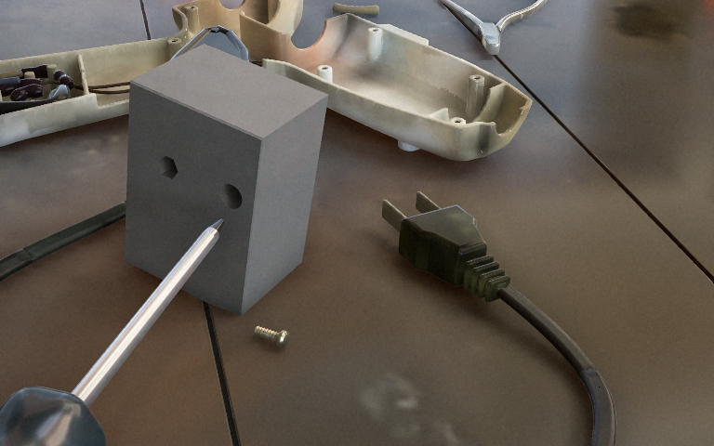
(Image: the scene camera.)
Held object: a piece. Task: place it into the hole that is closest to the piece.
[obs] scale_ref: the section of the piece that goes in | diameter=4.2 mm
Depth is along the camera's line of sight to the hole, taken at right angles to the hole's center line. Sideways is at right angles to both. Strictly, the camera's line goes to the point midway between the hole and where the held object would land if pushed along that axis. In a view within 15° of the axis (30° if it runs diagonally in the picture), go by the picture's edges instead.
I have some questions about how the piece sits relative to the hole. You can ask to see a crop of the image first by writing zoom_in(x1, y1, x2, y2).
zoom_in(150, 140, 300, 290)
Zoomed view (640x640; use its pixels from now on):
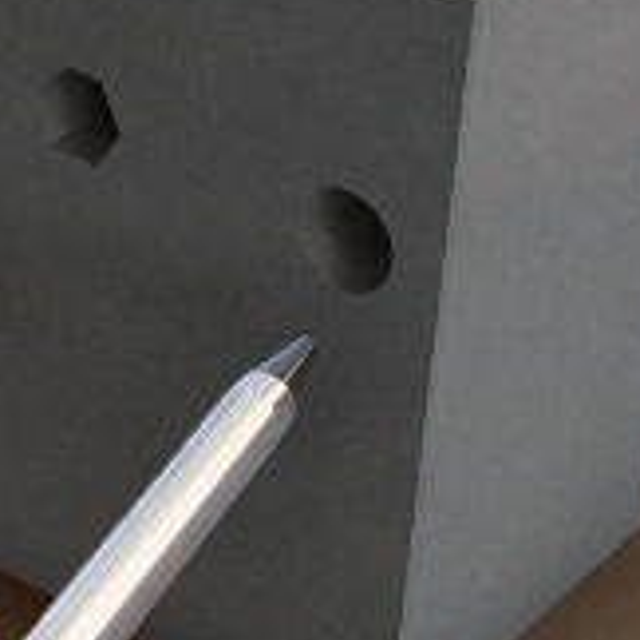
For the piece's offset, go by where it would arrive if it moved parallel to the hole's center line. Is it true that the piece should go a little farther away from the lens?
No
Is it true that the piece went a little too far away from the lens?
Yes
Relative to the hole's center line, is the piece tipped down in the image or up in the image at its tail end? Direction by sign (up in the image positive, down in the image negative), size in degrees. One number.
-9
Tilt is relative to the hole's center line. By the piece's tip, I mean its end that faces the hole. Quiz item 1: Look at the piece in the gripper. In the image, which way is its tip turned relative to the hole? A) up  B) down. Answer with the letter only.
A
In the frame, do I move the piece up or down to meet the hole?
up
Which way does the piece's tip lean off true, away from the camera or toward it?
Away
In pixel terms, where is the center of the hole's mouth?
(344, 240)
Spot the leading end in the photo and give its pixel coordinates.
(306, 345)
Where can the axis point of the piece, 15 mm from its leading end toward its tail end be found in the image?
(210, 468)
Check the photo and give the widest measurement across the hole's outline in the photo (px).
119 px
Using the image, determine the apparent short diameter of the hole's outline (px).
84 px
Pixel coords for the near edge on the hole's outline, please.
(378, 214)
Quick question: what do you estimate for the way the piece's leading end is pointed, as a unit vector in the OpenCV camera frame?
[0.24, -0.45, 0.86]
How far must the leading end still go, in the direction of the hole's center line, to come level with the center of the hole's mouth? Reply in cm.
0.4 cm
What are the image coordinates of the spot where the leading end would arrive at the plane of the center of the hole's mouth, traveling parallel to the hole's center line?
(348, 315)
